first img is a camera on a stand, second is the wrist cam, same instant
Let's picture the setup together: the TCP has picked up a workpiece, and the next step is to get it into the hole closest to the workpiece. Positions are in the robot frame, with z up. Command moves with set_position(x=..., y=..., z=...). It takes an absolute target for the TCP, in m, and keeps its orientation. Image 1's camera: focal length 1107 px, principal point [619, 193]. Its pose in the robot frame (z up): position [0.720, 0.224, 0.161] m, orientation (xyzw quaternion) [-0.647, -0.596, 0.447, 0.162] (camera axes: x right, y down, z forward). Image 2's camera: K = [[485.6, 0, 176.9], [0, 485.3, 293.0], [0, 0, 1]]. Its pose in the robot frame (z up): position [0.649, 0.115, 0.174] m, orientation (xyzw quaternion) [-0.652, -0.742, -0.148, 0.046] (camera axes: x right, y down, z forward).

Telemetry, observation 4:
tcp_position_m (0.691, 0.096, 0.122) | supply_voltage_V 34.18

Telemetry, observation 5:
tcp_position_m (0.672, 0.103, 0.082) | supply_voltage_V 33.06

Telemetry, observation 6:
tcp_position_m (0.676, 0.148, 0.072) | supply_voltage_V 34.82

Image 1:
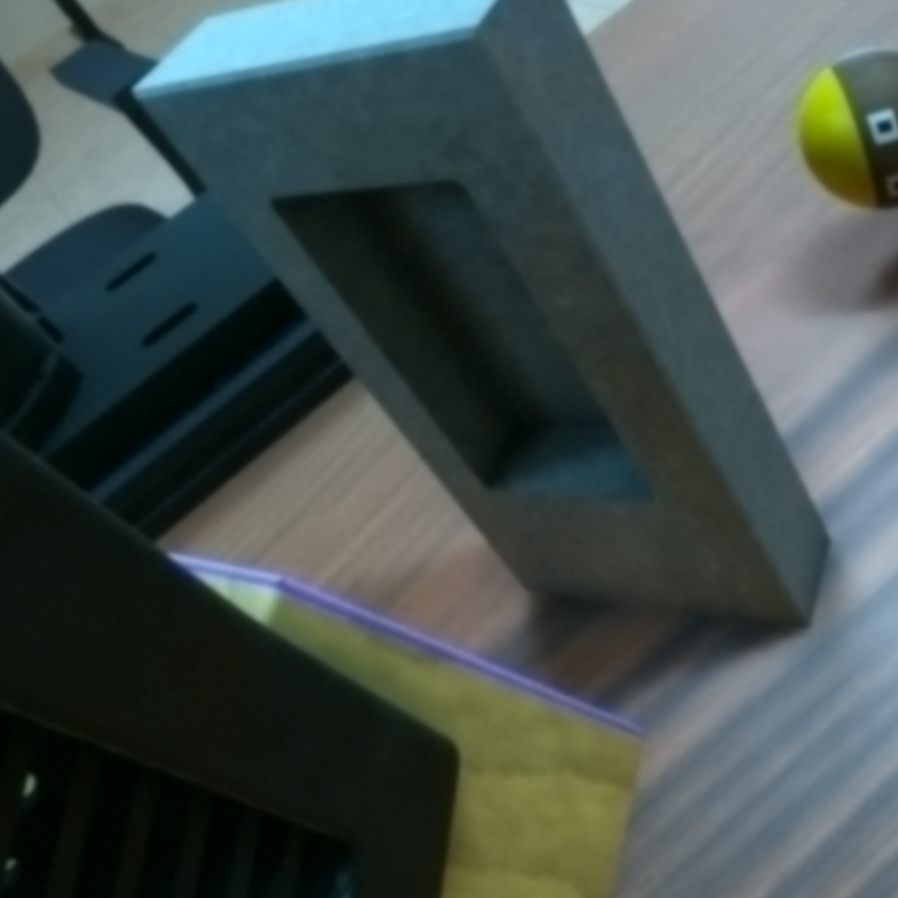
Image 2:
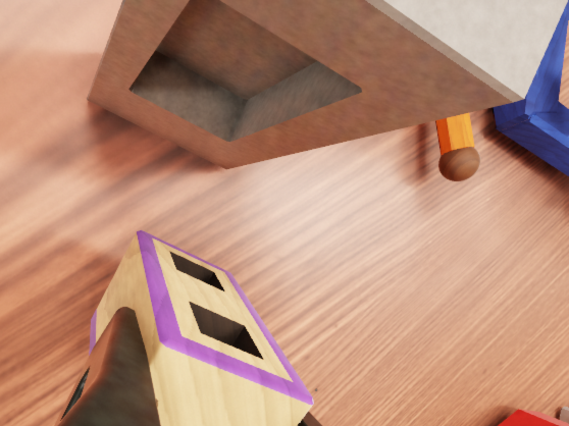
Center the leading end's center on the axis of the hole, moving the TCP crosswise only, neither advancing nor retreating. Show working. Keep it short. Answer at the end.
Now at (0.676, 0.148, 0.072)
Move by (-0.004, -0.014, -0.005)
x: 0.676 - 0.004 = 0.672
y: 0.148 - 0.014 = 0.134
z: 0.072 - 0.005 = 0.067
Answer: set_position(x=0.672, y=0.134, z=0.067)
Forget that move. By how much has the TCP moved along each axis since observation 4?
(-0.015, 0.052, -0.050)
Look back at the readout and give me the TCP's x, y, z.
(0.676, 0.148, 0.072)
